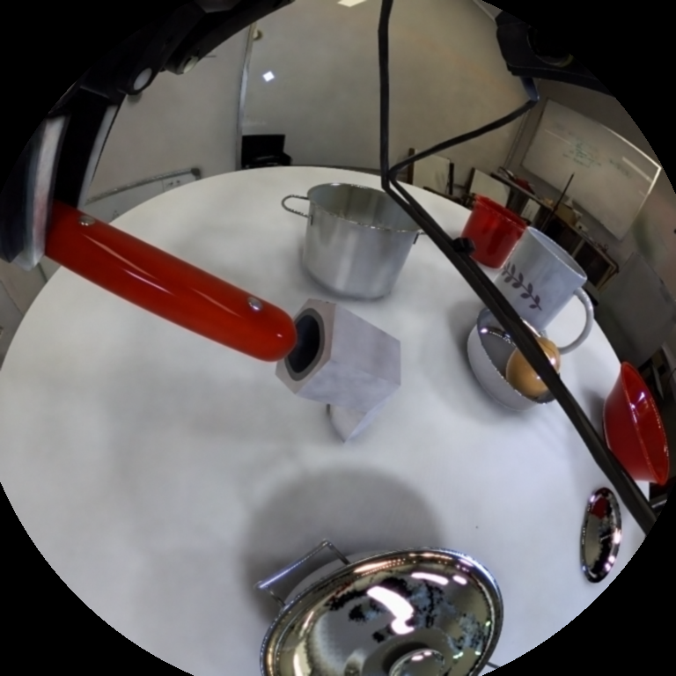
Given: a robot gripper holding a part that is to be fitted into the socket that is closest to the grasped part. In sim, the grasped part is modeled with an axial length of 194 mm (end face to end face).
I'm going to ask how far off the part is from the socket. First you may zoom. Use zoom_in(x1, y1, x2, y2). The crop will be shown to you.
zoom_in(30, 160, 370, 500)
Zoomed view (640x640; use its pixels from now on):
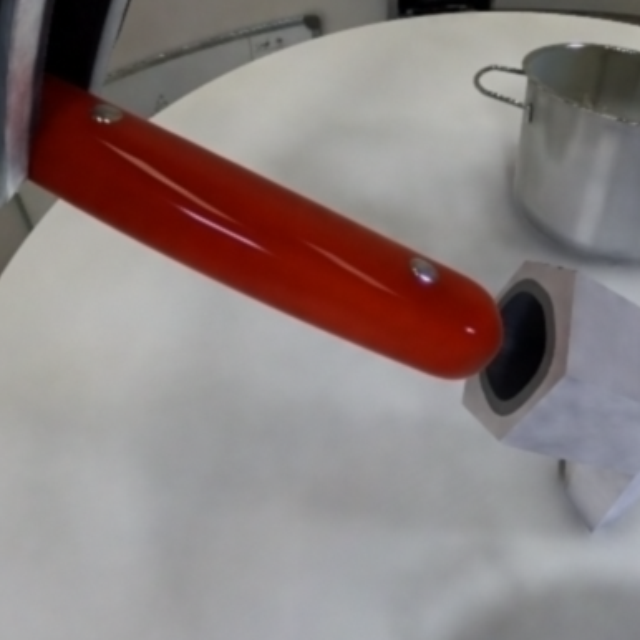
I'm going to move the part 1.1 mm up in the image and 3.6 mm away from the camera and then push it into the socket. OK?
Yes. It's already straight, so go ahead.
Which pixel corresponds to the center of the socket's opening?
(512, 343)
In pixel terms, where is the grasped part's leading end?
(494, 343)
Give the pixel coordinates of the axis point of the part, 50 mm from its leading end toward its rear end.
(193, 209)
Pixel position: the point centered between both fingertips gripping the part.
(8, 135)
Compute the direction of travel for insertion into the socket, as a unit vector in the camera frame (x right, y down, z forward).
[0.72, 0.34, 0.61]
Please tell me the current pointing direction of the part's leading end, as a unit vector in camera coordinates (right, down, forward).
[0.72, 0.35, 0.60]
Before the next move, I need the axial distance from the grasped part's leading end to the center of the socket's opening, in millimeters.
5.2 mm
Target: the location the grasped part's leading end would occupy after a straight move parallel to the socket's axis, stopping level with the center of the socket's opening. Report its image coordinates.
(520, 354)
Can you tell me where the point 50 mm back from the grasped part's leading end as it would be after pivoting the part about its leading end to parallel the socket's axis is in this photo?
(190, 213)
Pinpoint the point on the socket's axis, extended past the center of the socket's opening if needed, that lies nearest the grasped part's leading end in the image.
(487, 333)
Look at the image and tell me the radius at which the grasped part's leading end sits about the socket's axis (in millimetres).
3.8 mm
